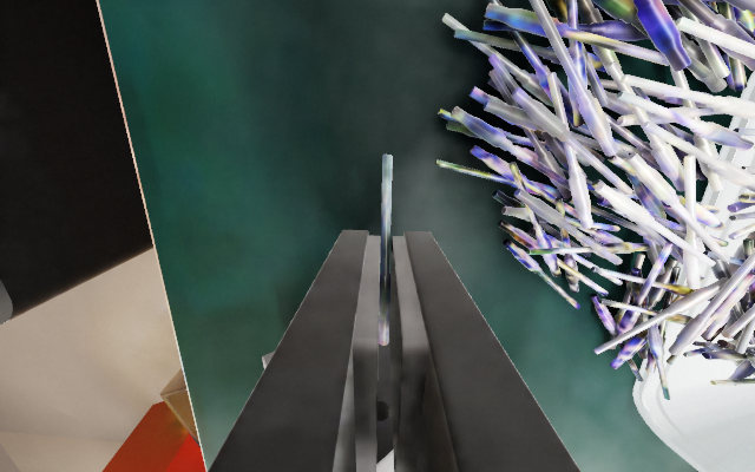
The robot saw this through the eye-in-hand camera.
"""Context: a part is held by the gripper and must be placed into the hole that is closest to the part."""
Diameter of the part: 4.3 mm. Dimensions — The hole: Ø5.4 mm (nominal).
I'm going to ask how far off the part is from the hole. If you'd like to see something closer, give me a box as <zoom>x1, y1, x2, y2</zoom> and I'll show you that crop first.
<zoom>310, 212, 570, 472</zoom>
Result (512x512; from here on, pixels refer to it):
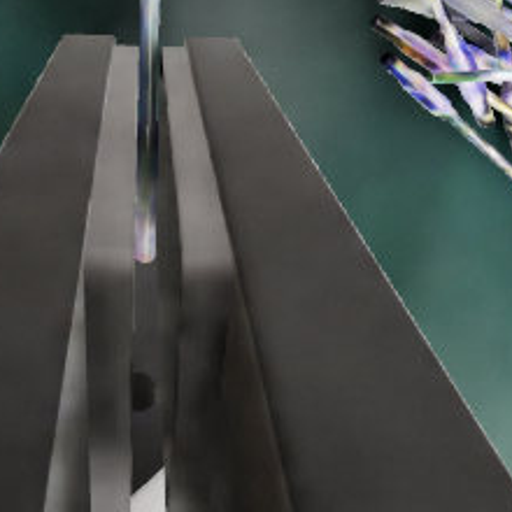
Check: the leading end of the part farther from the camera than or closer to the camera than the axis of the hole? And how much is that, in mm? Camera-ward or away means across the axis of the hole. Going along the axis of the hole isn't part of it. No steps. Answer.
8.5 mm farther
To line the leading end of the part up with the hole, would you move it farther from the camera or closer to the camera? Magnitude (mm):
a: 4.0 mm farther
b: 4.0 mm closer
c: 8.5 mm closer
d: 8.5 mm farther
c
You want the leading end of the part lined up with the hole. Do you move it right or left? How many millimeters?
0.1 mm left
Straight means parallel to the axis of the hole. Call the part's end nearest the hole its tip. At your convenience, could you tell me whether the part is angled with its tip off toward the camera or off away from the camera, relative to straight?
Toward
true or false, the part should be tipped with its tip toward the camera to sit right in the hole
false
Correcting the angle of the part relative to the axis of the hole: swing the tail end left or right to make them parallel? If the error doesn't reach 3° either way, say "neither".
neither
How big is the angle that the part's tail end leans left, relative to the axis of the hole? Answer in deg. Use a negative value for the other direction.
1
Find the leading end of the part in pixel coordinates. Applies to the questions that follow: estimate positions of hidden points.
x=144, y=256
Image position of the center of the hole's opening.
x=138, y=391
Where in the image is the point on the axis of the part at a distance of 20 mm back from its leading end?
x=147, y=132
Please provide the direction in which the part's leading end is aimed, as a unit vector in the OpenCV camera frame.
[-0.01, 0.95, 0.31]
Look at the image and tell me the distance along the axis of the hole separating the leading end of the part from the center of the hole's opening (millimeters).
16.4
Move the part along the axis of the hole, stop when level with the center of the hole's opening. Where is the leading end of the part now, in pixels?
x=141, y=336
